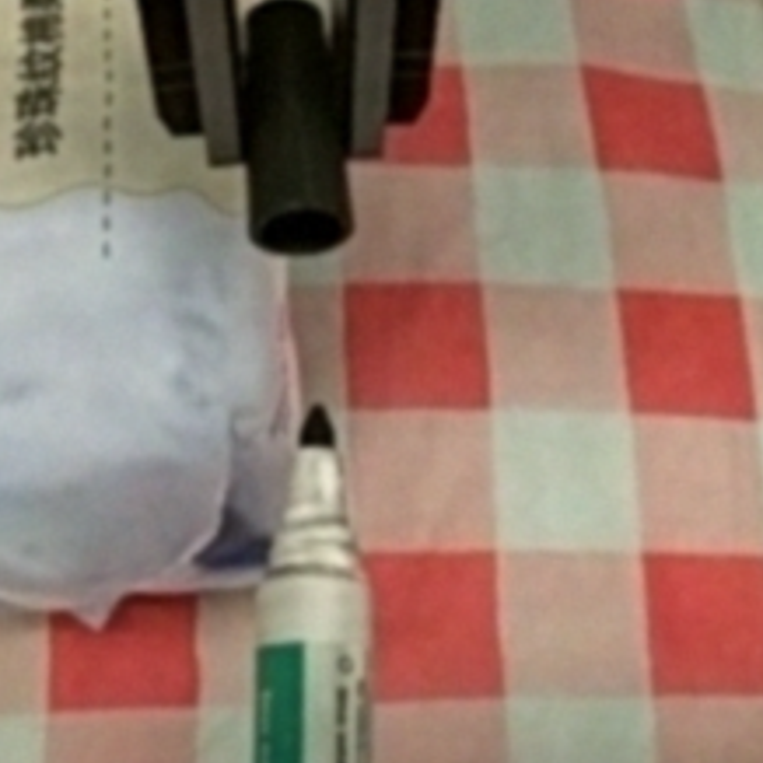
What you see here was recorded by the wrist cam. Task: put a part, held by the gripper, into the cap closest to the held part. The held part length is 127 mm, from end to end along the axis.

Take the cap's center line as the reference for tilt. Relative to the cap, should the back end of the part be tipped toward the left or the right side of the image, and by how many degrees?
Toward the right side, 5 degrees
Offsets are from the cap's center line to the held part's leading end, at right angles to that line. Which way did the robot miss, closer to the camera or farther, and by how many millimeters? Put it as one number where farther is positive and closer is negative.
-3.0 mm
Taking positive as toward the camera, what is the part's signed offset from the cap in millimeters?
+3.0 mm
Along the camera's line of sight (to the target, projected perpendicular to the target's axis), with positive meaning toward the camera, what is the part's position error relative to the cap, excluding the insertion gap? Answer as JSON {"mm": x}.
{"mm": 3.0}
